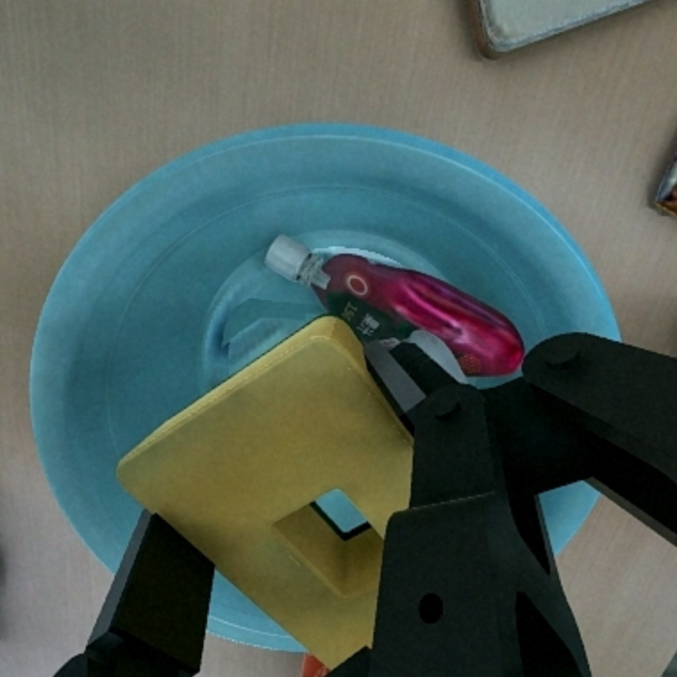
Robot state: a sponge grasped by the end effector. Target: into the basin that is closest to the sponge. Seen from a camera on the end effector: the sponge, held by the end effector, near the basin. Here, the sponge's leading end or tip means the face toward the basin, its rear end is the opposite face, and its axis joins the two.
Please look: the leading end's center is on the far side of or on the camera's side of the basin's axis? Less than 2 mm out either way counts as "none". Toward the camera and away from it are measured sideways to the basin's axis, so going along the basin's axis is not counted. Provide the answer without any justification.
Camera's side
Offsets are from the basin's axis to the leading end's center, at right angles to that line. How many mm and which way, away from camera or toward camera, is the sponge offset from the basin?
10.8 mm toward the camera.
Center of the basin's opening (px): (335, 442)
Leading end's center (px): (340, 481)
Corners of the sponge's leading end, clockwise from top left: (156, 424), (336, 303), (499, 530), (343, 610)
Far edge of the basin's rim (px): (329, 618)
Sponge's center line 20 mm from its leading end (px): (339, 531)
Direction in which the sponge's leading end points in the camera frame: [-0.03, -0.32, 0.95]
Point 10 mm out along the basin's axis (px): (334, 456)
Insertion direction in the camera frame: [-0.03, -0.31, 0.95]
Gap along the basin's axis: 37.7 mm
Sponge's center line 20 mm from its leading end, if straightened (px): (339, 530)
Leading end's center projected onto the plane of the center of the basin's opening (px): (342, 420)
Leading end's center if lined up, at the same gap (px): (332, 507)
